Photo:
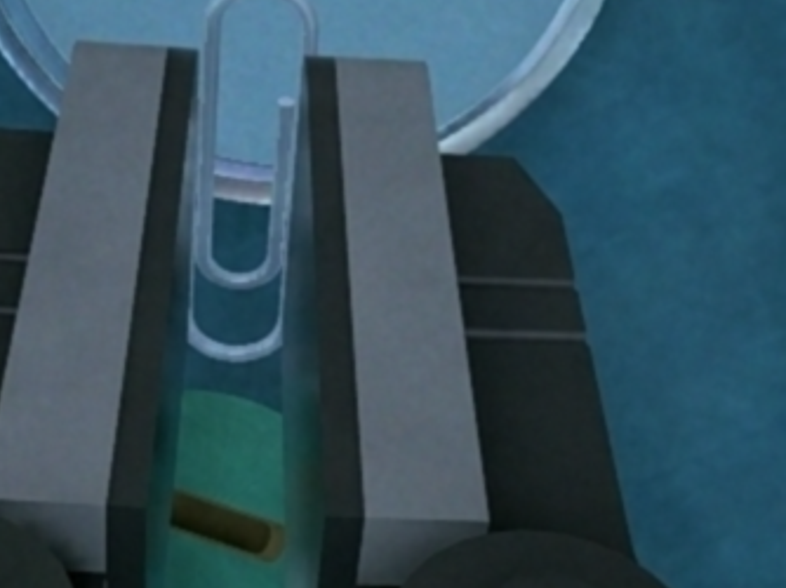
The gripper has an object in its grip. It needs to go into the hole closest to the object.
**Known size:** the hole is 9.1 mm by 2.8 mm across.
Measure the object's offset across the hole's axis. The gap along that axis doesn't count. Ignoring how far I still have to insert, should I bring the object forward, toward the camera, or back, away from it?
I should bring it forward.
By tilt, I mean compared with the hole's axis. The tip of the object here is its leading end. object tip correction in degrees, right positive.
-9
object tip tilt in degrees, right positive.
9
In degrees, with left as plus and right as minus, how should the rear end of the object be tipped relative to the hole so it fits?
-9°
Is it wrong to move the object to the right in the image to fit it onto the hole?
No
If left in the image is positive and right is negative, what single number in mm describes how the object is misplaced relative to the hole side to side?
+1 mm
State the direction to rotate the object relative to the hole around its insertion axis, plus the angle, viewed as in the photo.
clockwise, 13°
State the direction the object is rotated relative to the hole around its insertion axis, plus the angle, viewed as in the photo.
counterclockwise, 13°
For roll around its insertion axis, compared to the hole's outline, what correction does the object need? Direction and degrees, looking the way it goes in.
Clockwise 13°
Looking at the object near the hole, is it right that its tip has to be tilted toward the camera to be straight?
No
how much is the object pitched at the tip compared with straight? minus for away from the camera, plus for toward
+5°
